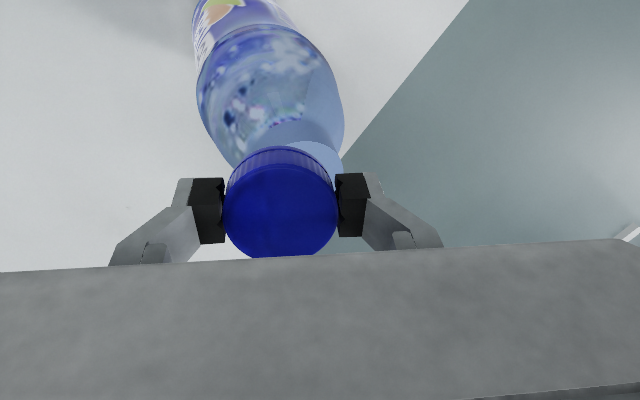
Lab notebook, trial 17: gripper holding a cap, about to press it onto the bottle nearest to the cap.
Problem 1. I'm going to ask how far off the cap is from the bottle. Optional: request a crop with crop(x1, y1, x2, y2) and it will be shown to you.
crop(140, 30, 370, 260)
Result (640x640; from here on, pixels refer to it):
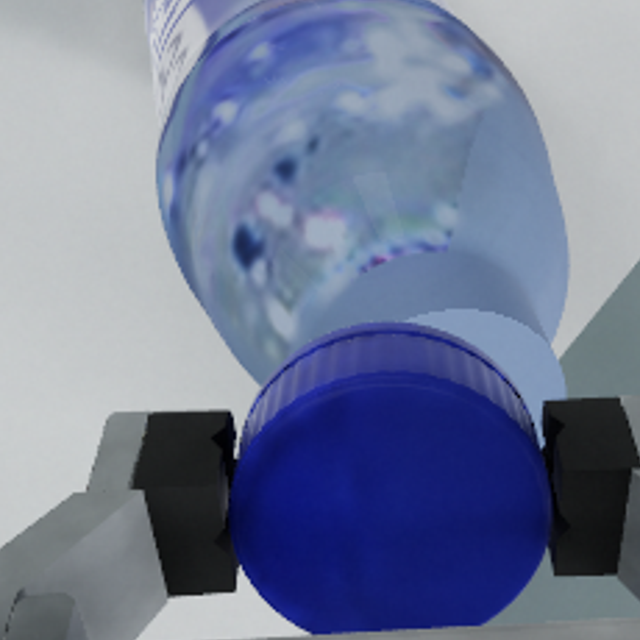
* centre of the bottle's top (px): [451, 413]
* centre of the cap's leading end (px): [391, 461]
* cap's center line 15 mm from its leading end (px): [394, 514]
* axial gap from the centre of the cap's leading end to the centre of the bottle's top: 5 mm
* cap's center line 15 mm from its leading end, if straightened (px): [414, 533]
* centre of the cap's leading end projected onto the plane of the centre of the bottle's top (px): [384, 437]

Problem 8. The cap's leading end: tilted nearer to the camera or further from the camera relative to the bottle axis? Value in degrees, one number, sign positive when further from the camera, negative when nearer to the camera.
15

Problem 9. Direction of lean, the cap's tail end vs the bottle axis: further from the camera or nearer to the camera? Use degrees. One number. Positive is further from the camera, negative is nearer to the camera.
-15

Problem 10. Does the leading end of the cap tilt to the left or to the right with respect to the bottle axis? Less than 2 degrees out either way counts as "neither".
right
